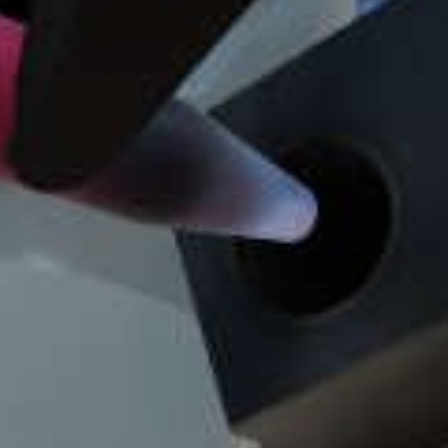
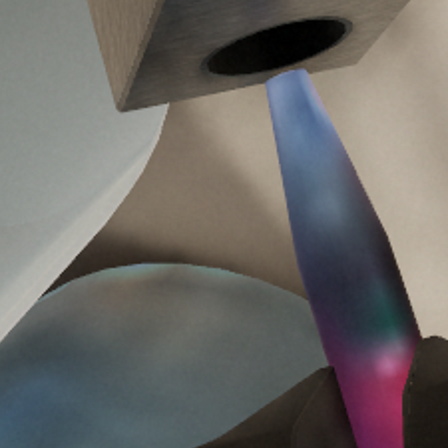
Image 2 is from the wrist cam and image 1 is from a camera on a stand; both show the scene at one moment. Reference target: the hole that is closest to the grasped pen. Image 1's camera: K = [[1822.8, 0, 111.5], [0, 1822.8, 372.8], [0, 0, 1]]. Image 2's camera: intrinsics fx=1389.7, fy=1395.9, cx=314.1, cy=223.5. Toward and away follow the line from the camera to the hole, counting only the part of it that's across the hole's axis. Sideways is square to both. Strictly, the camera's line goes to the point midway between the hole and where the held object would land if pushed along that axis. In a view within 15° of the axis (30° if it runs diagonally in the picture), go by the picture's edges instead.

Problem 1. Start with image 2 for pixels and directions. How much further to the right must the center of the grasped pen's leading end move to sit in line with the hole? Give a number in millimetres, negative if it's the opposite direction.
0

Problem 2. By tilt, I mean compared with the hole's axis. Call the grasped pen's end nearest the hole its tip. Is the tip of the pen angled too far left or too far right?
Too far left

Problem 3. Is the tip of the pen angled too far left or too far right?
Too far left

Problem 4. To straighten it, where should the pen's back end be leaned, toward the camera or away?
It should be leaned toward the camera.

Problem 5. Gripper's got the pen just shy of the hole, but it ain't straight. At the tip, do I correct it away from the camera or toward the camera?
Away

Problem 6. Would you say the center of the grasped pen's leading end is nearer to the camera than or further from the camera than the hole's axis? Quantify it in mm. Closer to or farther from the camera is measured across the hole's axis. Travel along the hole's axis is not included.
0 mm
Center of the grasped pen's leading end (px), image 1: (293, 214)
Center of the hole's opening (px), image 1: (310, 227)
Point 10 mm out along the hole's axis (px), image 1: (242, 191)
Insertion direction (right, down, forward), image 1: [0.60, 0.21, 0.77]
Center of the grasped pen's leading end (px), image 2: (285, 76)
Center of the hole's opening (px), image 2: (276, 48)
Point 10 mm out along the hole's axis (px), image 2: (304, 142)
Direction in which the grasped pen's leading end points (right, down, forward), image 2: [-0.31, -0.95, 0.09]
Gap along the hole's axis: 3 mm
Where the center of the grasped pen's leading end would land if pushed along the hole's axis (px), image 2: (277, 47)
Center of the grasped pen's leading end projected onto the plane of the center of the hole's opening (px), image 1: (314, 225)
